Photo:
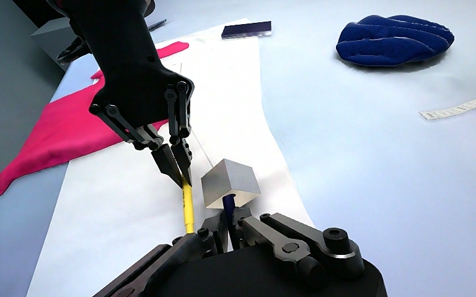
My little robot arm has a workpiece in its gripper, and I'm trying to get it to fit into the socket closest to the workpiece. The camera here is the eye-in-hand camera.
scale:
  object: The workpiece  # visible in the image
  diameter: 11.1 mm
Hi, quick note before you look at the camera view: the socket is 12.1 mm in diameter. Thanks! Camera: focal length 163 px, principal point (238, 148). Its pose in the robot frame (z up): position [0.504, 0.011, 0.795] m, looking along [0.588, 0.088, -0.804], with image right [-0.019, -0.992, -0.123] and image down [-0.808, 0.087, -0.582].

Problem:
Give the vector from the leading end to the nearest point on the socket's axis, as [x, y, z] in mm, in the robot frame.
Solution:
[0.4, -1.7, -11.6]
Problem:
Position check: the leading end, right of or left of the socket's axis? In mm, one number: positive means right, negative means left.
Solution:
-3
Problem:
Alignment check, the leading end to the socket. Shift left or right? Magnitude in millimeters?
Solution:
Right, 3 mm
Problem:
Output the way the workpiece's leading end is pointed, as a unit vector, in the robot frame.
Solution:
[0.98, 0.18, 0.13]
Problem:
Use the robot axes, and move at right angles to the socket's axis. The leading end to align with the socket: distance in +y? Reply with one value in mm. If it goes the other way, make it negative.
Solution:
-2
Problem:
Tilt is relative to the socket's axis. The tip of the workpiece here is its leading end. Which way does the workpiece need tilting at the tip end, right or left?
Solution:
Left
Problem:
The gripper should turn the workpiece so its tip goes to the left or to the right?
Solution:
So the tip goes to the left.
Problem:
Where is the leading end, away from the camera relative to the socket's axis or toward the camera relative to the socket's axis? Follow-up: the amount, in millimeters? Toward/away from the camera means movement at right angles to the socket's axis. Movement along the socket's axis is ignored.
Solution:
Can't tell exactly from this view: probably between 16 mm toward and 4 mm toward. A closer look or another angle would help.
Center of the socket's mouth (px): (230, 196)
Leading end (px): (227, 196)
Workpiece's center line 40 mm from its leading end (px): (236, 243)
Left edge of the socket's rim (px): (224, 197)
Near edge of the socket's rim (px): (229, 194)
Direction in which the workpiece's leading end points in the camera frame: [-0.21, -0.85, 0.49]
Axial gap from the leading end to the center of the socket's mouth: 4 mm
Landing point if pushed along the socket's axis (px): (226, 192)
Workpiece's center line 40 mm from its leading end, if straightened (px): (238, 242)
